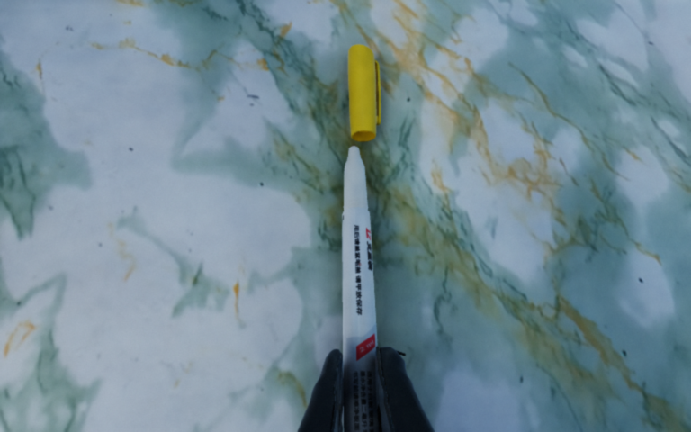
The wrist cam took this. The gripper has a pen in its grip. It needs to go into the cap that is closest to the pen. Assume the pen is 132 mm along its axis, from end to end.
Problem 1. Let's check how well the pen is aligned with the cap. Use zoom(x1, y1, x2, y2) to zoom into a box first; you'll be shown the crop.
zoom(270, 110, 400, 240)
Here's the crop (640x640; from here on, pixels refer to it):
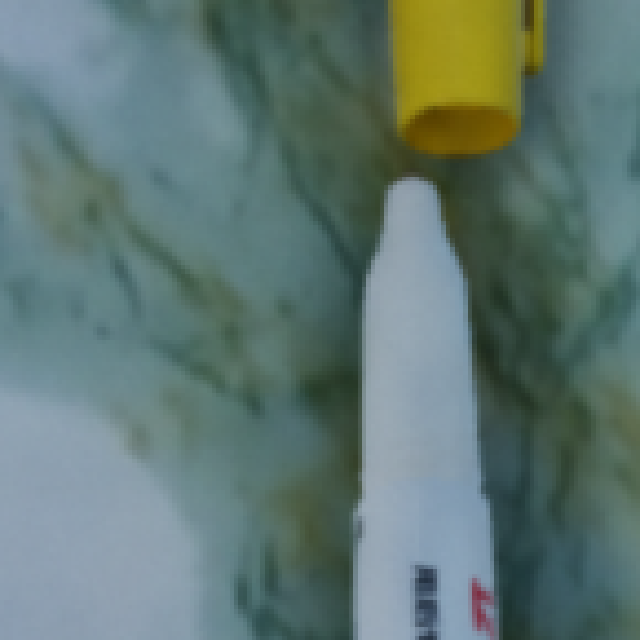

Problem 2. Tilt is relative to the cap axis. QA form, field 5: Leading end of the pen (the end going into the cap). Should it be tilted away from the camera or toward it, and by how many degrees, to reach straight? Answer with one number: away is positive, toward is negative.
-15°

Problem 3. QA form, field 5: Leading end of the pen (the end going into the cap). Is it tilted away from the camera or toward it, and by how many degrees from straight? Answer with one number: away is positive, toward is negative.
15°

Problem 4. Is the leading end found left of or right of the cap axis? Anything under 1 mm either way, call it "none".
left

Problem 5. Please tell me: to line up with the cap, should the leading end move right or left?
right

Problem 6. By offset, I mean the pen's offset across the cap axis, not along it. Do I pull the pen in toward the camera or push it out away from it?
Push it out away from the camera, 4 mm.

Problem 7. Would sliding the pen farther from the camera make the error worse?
No
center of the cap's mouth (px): (459, 131)
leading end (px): (411, 170)
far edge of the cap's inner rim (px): (459, 156)
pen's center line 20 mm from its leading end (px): (417, 369)
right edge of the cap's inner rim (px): (513, 129)
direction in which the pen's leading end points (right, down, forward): [-0.01, -0.87, 0.49]
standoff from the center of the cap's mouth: 5 mm
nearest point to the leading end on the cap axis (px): (461, 188)
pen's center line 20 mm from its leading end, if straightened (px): (416, 397)
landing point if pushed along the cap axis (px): (410, 111)
